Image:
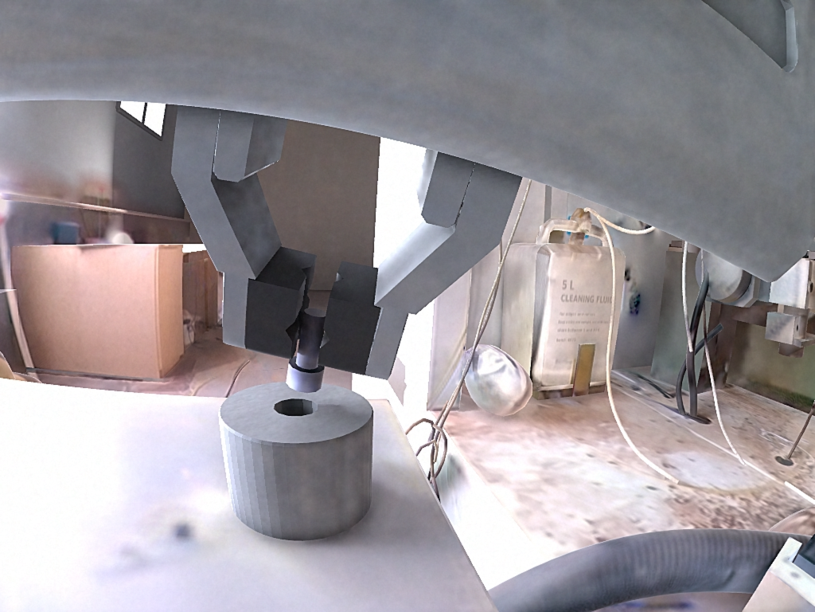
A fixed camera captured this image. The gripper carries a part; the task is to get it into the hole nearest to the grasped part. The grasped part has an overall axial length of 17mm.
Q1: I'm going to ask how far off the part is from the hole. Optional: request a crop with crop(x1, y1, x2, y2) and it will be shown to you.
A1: crop(190, 290, 350, 450)
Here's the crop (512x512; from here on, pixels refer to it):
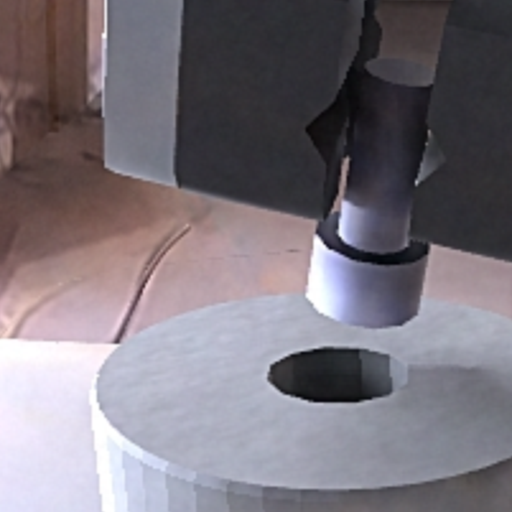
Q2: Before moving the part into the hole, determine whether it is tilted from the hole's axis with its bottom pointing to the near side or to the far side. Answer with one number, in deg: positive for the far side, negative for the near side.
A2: 10
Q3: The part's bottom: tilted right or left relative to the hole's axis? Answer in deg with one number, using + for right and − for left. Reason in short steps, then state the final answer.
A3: Bottom at (363, 298)
10 mm back along its center line: (384, 167)
If it were straight, that would be at (362, 157)
The difference has a component of 22.2 px right
At about 14.91 px/mm, that's 22.2 / 14.91 = 1.5 mm
Its top leans asin(1.5 / 10) = 9° that way, so its bottom points left
So: -9
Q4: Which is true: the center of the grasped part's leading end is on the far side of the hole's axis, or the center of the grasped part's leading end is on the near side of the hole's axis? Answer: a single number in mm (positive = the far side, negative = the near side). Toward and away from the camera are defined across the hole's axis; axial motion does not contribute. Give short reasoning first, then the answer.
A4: Bottom at (363, 298), hole at (338, 373)
Gap along the axis ≈ 4.6 mm
Pushed straight in, it lands at (364, 359)
Its miss has a component of 14.7 px to the far side
Scale that way ≈ 5.61 px/mm
Offset = 14.7 / 5.61 = 2.6 mm
So: 2.6
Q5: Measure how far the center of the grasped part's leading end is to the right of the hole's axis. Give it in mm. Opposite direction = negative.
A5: 1.9
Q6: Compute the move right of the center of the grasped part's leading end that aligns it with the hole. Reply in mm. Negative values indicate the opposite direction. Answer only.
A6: -1.9
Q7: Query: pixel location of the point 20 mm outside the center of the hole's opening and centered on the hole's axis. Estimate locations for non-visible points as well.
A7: (334, 84)
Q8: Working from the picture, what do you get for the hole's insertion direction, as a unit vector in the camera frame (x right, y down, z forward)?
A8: [-0.06, 0.99, 0.15]
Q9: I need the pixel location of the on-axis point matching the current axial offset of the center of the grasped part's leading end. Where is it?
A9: (336, 311)
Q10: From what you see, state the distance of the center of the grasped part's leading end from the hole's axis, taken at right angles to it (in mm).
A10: 3.2
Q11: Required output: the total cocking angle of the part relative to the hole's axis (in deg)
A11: 13
